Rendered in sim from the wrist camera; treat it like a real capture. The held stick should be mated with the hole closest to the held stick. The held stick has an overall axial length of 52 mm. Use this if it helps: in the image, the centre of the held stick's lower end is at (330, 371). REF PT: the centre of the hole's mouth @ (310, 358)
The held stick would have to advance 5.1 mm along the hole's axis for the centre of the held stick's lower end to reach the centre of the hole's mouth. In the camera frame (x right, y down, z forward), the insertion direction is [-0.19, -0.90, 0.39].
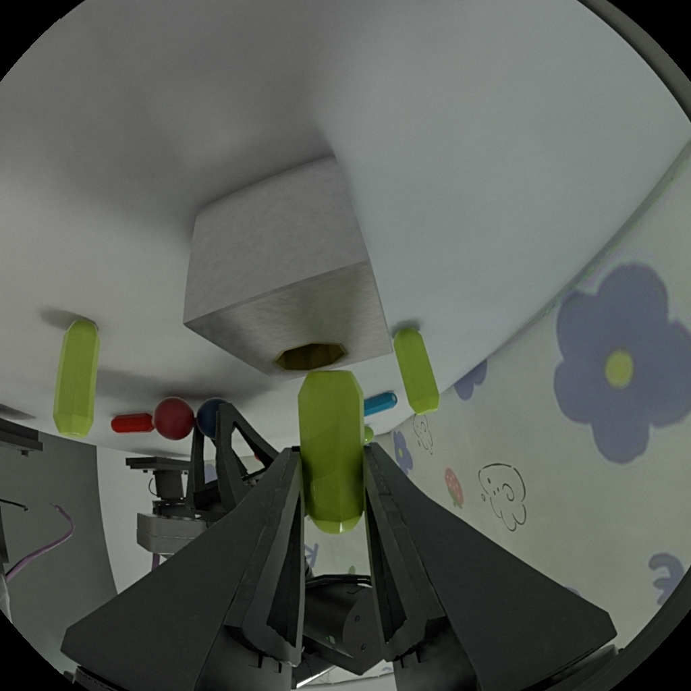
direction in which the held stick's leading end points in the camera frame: [-0.03, -1.00, 0.03]
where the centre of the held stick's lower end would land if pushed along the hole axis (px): (327, 355)

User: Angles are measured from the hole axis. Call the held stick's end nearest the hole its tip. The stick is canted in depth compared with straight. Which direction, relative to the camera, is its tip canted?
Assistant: Toward the camera

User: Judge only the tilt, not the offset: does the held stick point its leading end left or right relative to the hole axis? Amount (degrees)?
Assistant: 8 deg right

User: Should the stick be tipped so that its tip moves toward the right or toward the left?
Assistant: Its tip should move toward the left.
